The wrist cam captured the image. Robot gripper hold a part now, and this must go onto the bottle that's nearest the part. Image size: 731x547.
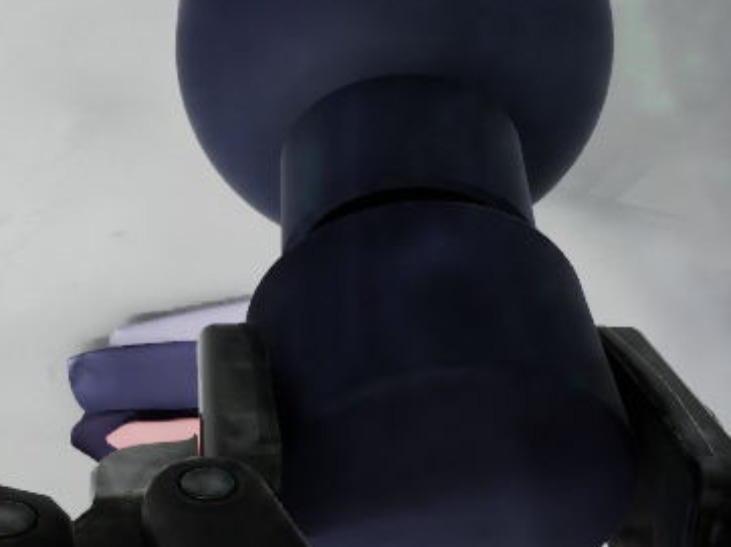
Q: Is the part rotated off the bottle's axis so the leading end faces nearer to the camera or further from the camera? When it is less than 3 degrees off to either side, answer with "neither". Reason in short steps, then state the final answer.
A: If it were straight, the part would be seen about 51° from end-on
It's seen about 47° from end-on
Its tail end leans 51 - 47 = 4° nearer to the camera, so its leading end points further from the camera
So: further

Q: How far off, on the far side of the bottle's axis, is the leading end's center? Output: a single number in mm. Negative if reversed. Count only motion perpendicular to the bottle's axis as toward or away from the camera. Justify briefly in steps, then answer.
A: Leading end at [410, 322], bottle at [409, 267]
Gap along the axis ≈ 19.1 mm
Pushed straight on, it lands at [400, 213]
Its miss has a component of 53.8 px nearer to the camera
Scale that way ≈ 4.82 px/mm
Offset = 53.8 / 4.82 = 11.2 mm
So: -11.2
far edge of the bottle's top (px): [416, 346]
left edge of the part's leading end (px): [245, 342]
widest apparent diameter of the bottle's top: 260 px
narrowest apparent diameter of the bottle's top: 169 px
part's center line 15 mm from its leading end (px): [429, 414]
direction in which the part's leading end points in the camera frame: [0.02, -0.62, 0.79]
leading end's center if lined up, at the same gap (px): [419, 375]
